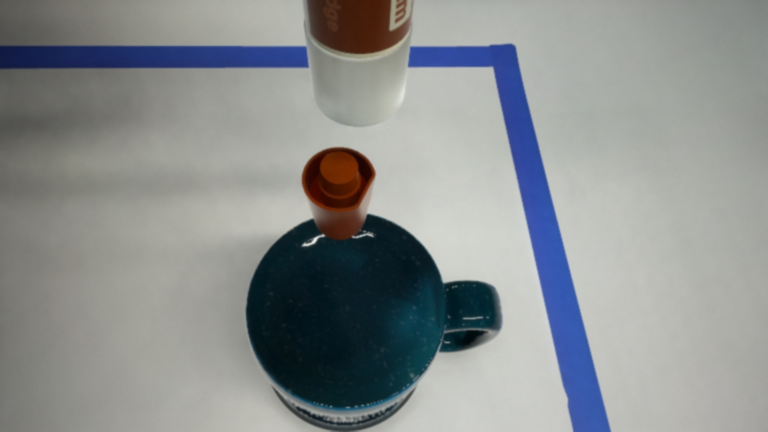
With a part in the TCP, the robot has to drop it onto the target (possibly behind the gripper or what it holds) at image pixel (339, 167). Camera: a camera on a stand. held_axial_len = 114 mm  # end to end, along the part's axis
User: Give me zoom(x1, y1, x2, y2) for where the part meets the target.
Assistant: zoom(240, 30, 490, 280)
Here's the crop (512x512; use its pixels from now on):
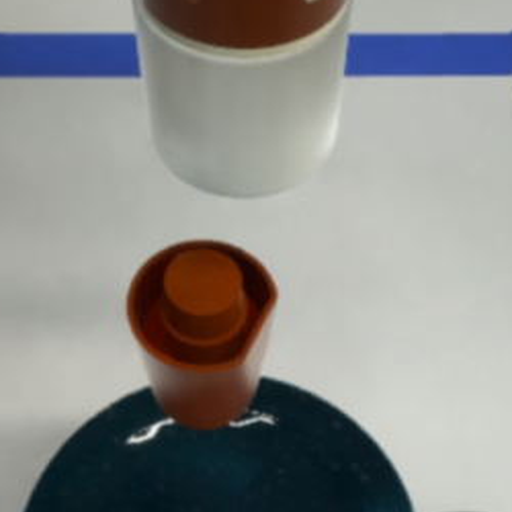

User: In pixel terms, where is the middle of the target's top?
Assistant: (203,281)

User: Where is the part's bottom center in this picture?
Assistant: (242,125)

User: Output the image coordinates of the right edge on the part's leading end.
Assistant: (336,127)

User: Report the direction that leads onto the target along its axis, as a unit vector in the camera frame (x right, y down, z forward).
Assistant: [-0.08, 0.43, 0.90]

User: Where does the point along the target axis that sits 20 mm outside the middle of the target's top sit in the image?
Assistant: (202,175)

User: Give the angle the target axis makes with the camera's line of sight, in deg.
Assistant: 31

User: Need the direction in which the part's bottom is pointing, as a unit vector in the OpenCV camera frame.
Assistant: [-0.05, 0.48, 0.88]

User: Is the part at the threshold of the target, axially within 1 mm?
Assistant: No

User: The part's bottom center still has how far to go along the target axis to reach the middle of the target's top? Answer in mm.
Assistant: 26 mm

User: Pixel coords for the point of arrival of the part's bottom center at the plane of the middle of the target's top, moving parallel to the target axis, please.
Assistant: (235,272)

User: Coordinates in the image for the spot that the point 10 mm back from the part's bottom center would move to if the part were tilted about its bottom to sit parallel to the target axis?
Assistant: (246,47)

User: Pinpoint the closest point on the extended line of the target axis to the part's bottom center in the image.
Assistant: (201,135)

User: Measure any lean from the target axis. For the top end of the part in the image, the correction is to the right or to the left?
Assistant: right

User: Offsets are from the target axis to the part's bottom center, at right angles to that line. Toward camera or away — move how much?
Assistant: 1 mm toward the camera.

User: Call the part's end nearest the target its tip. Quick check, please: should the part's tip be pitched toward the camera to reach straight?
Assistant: No

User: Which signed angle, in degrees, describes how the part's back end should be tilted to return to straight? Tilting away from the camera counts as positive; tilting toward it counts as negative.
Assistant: -3°
